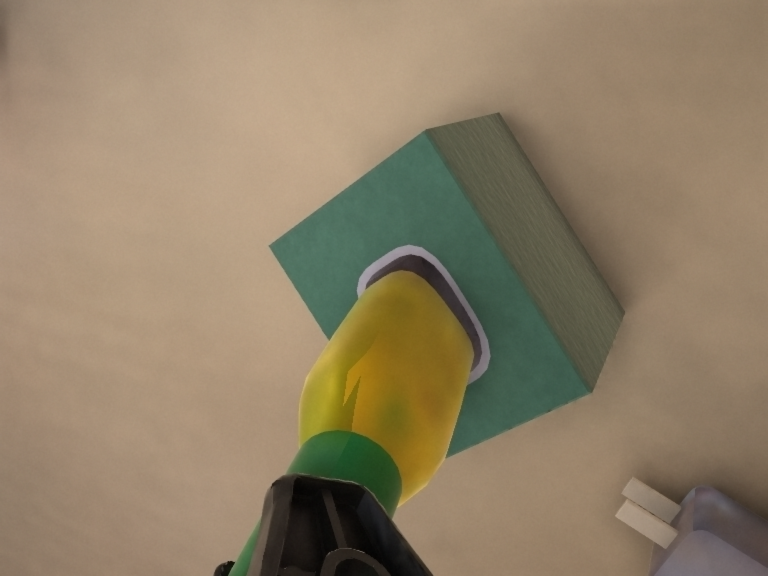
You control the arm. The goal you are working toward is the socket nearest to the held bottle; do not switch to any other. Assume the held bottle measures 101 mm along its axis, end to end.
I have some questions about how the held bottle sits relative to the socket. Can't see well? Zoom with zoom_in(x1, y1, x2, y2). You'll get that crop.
zoom_in(150, 160, 540, 550)
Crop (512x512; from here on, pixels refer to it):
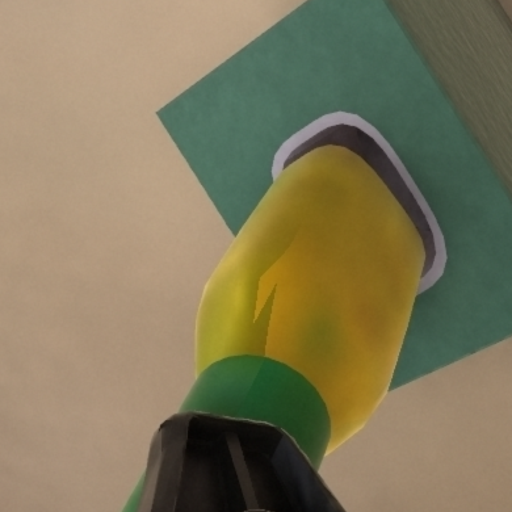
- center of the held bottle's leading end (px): [350, 219]
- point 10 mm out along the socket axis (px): [335, 232]

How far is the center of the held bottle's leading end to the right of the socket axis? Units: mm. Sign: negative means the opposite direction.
+0.6
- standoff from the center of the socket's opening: 4.3 mm

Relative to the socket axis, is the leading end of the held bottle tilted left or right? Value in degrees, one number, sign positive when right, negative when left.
-10

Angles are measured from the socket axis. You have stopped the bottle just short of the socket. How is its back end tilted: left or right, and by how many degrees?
Right, 10°
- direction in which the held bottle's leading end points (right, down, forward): [0.24, -0.39, 0.89]
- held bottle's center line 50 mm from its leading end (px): [274, 389]
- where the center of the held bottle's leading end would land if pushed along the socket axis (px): [359, 212]

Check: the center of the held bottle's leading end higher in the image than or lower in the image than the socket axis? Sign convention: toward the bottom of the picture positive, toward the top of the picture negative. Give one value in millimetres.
-0.4

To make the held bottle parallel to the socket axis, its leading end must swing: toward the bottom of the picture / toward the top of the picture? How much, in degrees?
down, 6 deg

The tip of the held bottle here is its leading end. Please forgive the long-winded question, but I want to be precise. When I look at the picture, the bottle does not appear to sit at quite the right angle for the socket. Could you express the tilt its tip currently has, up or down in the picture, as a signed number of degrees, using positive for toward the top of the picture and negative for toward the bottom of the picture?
+6°
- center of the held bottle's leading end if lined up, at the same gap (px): [347, 221]
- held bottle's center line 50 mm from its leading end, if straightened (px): [207, 342]
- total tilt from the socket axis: 12 deg
